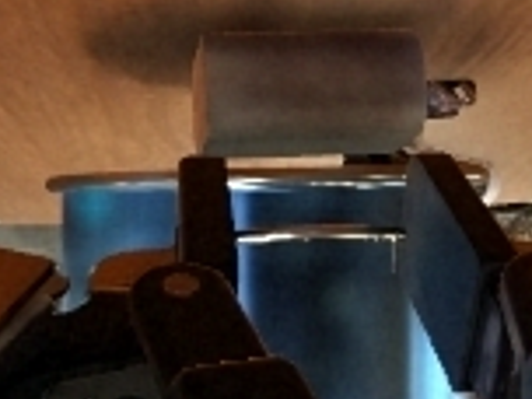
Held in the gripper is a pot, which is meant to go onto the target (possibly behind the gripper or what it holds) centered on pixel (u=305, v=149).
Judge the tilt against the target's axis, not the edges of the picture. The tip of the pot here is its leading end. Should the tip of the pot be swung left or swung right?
It should be swung left.

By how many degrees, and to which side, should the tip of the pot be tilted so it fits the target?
2° to the left

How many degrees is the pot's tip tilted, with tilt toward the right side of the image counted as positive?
2°

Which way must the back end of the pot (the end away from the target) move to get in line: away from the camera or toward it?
Toward it

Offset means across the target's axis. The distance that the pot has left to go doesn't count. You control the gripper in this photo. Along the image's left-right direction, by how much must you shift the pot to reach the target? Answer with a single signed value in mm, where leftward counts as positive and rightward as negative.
-8.7 mm
